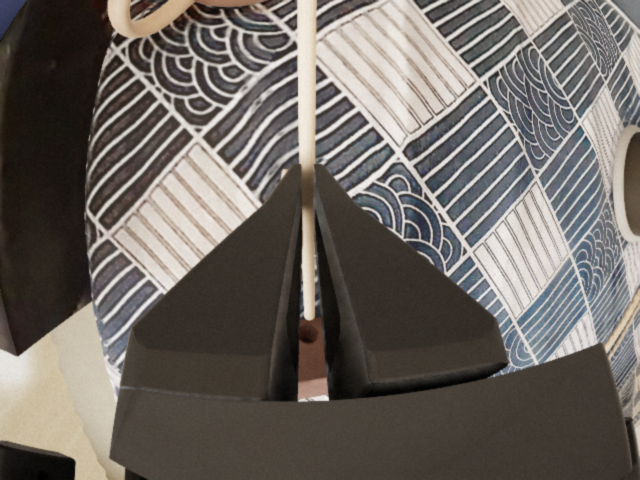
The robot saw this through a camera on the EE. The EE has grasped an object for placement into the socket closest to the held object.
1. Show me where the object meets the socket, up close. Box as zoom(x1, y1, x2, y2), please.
zoom(260, 290, 360, 390)
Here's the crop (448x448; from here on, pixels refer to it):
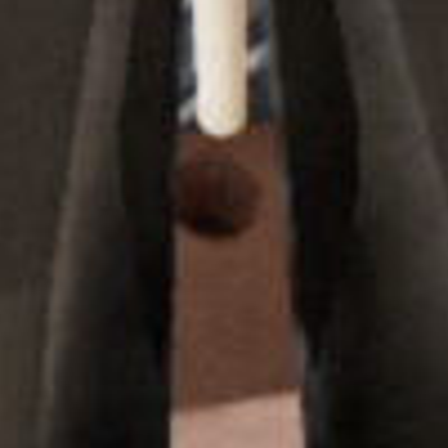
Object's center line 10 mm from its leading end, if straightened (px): (235, 63)
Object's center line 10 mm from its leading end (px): (220, 62)
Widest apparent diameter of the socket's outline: 99 px
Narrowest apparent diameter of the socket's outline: 81 px
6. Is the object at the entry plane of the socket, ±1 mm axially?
No
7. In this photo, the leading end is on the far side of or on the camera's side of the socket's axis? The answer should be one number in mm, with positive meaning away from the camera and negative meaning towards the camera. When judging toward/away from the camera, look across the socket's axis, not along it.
+7.0
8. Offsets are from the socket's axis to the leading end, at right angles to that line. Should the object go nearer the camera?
Yes
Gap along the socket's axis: 4.6 mm
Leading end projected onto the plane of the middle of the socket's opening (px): (216, 143)
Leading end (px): (221, 119)
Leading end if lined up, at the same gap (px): (219, 173)
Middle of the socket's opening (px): (213, 196)
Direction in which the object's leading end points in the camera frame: [-0.01, 0.78, 0.62]
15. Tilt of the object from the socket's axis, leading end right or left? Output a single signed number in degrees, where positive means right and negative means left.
+9
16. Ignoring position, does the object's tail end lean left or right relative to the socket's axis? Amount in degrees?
9 degrees left
